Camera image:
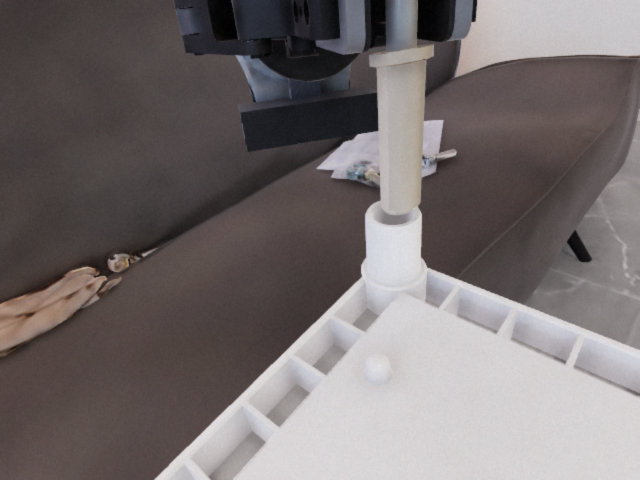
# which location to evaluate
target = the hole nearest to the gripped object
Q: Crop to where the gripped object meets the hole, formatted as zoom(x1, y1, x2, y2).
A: zoom(260, 100, 500, 340)
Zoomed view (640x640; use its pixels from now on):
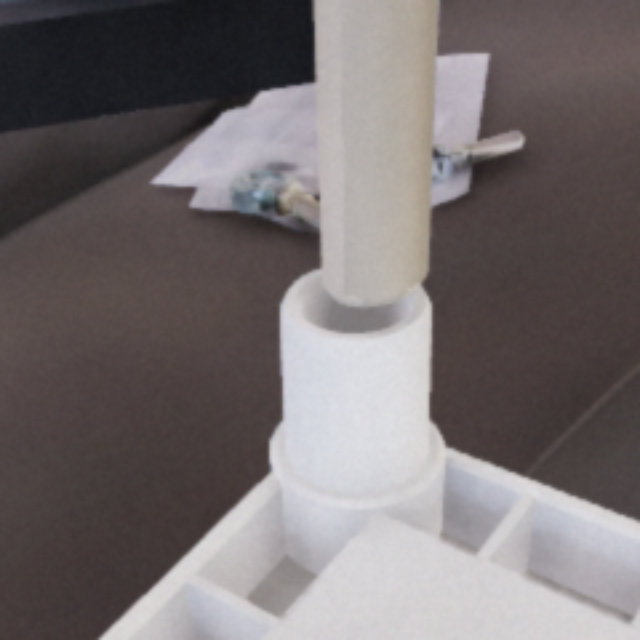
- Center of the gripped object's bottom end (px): (374, 292)
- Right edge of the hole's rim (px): (413, 298)
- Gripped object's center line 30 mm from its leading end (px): (365, 62)
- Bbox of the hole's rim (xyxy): [298, 269, 412, 331]
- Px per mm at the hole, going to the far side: 4.1
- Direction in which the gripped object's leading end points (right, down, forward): [0.13, 0.86, 0.49]
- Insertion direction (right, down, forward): [0.11, 0.80, 0.60]
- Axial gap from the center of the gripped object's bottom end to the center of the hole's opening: 3 mm
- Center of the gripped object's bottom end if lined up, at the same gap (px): (354, 280)
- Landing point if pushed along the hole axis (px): (374, 311)
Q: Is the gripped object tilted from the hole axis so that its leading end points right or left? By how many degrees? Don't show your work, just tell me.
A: Right, 2°
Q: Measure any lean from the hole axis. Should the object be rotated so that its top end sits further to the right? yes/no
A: yes
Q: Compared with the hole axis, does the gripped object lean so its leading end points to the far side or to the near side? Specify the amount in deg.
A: Near side, 7°
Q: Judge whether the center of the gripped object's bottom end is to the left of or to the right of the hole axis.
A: Right
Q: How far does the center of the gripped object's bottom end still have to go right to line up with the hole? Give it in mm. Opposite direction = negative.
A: -3
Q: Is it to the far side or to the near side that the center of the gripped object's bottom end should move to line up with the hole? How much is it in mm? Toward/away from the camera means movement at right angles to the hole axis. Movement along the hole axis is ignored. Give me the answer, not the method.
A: Far side, 3 mm
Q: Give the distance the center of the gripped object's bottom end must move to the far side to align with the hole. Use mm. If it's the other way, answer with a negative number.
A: 3
